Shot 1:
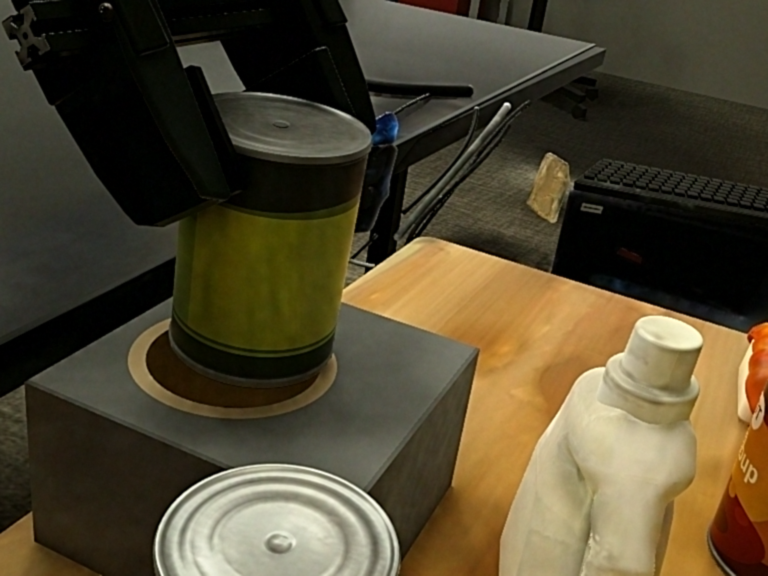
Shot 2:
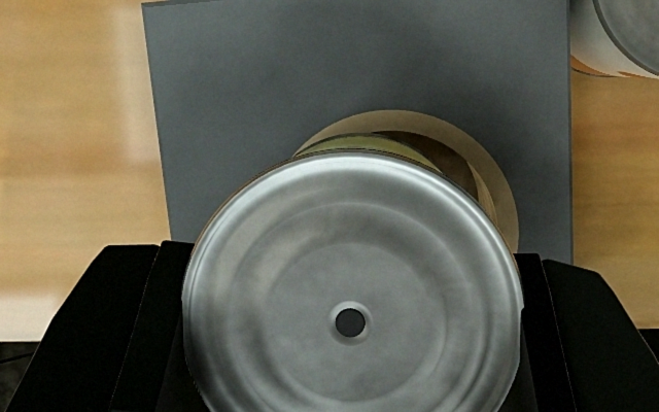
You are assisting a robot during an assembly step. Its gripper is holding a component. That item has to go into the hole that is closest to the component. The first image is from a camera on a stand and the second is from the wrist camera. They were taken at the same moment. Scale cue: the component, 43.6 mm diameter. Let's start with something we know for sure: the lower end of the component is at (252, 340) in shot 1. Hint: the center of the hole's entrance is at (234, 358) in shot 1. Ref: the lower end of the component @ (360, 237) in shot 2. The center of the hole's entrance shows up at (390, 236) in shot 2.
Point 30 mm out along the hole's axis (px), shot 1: (241, 254)
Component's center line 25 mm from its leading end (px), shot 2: (357, 262)
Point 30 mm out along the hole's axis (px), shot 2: (392, 279)
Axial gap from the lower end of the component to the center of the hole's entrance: 0.0030 m
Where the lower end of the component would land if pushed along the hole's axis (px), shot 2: (360, 233)
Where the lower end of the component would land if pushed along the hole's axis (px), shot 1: (251, 349)
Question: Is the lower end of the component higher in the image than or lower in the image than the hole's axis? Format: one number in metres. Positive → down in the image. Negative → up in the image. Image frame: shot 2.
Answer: -0.0006
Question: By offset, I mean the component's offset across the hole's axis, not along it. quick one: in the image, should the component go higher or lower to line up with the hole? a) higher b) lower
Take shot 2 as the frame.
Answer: b
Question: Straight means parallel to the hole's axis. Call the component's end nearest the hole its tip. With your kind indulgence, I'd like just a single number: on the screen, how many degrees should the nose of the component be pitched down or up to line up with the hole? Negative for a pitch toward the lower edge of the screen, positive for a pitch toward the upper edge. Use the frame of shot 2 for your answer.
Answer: +4°
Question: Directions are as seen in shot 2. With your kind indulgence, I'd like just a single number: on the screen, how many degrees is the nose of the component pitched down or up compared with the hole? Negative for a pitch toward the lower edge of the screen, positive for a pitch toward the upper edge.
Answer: -4°
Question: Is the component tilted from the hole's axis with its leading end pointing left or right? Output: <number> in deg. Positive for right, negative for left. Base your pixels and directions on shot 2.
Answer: -1
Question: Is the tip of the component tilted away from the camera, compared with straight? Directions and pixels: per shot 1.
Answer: Yes
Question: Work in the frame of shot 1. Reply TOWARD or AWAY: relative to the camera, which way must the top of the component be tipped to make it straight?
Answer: AWAY
